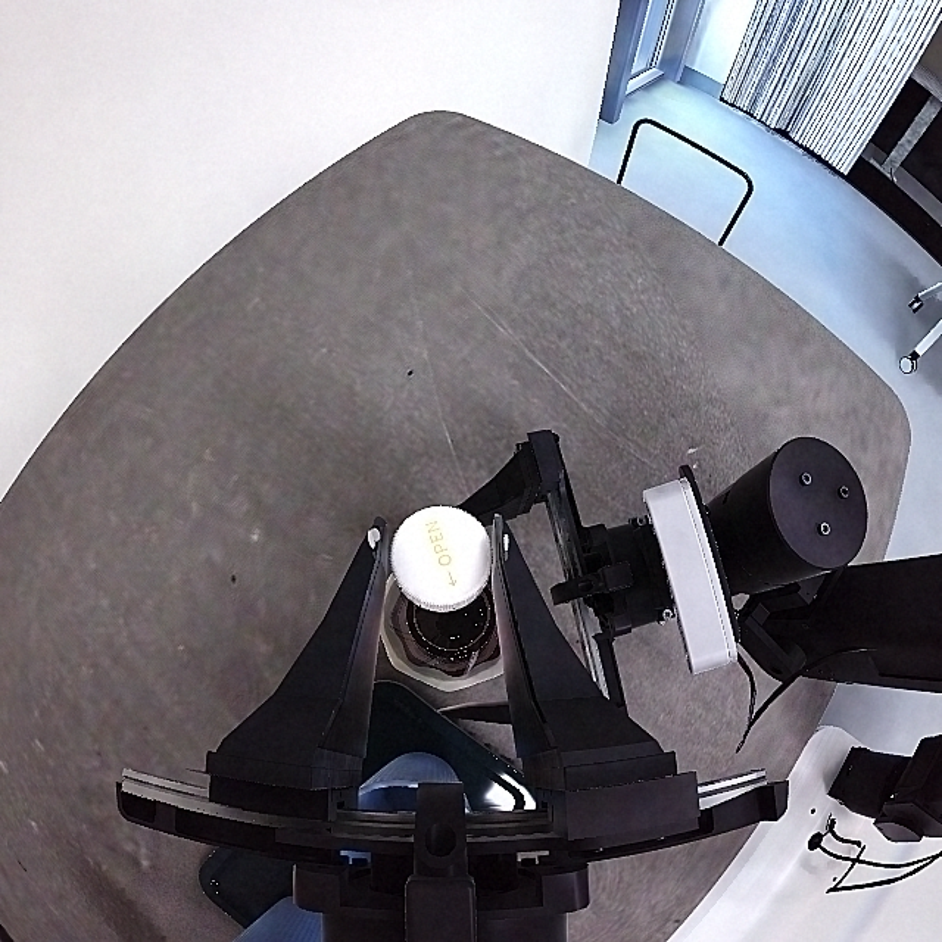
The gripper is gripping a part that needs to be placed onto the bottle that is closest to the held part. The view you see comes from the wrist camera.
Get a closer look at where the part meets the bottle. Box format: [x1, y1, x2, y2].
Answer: [250, 370, 560, 680]
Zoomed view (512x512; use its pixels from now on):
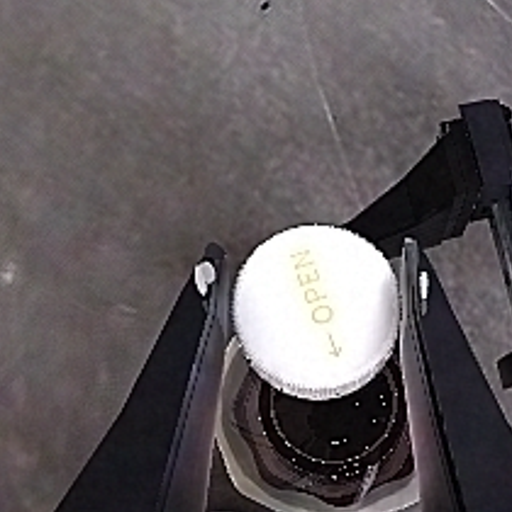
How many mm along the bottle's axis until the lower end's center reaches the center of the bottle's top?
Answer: Can't tell exactly when looking along the axis: roughly 0 to 11 mm. A look from the side would help.
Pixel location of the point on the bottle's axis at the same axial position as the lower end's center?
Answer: [333, 399]
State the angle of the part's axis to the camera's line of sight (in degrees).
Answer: 12°
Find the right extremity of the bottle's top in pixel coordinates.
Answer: [398, 400]
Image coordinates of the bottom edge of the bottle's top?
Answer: [333, 463]
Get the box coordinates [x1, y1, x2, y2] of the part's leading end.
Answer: [239, 247, 396, 400]
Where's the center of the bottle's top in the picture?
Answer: [333, 400]
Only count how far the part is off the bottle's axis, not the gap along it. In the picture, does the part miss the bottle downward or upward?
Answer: It misses upward in the picture.
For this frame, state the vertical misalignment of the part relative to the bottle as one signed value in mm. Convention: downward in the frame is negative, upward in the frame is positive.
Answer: +15 mm
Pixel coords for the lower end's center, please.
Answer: [317, 322]
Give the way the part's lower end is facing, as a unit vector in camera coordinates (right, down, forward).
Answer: [-0.04, 0.39, 0.92]
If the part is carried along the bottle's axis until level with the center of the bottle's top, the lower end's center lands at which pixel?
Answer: [317, 324]
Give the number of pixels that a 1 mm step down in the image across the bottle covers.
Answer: 5.2
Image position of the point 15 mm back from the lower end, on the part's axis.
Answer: [316, 304]
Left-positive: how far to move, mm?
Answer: -3 mm
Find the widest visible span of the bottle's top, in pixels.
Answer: 128 px
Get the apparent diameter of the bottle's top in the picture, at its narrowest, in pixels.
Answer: 126 px
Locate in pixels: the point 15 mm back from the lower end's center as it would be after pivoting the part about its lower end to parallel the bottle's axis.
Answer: [315, 310]
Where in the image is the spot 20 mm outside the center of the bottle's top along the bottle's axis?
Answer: [333, 396]
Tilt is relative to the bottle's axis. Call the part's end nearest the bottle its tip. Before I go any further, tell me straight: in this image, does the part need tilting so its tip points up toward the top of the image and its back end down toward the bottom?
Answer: Yes
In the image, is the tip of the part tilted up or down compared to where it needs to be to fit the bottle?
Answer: down
